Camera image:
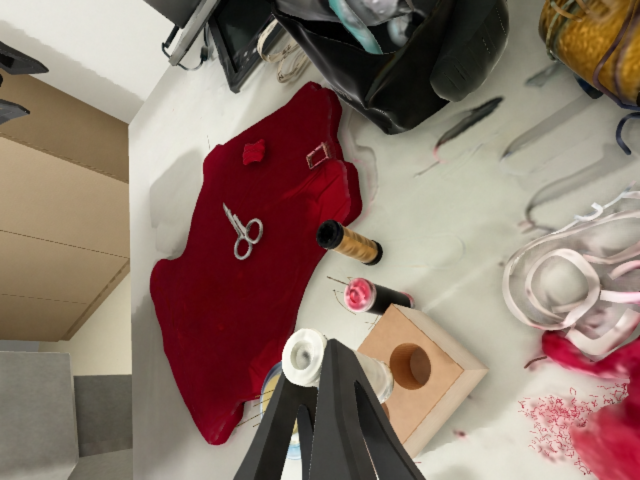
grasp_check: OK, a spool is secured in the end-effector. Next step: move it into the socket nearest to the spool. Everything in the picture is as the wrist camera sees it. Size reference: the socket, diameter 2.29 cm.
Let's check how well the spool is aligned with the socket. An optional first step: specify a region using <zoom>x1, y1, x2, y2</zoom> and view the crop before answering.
<zoom>240, 260, 460, 480</zoom>
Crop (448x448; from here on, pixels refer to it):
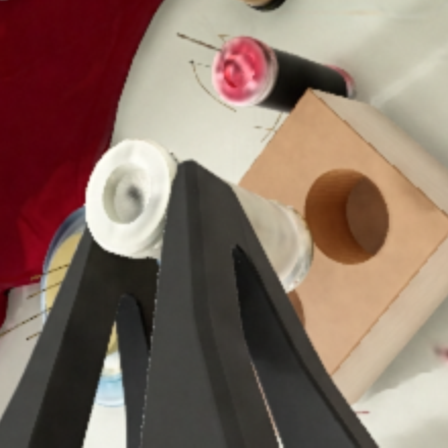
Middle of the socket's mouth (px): [344, 215]
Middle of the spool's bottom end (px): [275, 247]
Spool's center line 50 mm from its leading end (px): [149, 201]
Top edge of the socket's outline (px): [338, 168]
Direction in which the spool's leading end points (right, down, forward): [0.56, 0.46, 0.69]
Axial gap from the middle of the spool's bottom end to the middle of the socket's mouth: 25.2 mm
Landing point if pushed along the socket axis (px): [326, 244]
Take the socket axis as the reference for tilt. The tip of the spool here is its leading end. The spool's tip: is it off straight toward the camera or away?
Away, by 5°.
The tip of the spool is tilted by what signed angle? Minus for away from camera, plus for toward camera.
-5°
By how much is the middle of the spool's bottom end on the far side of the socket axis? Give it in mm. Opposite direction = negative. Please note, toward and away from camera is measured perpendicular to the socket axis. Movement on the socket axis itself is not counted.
6.2
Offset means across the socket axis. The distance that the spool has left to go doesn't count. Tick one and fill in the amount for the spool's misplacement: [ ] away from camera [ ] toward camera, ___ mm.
Away from camera, 6.2 mm
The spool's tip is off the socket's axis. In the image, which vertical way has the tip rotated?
Down
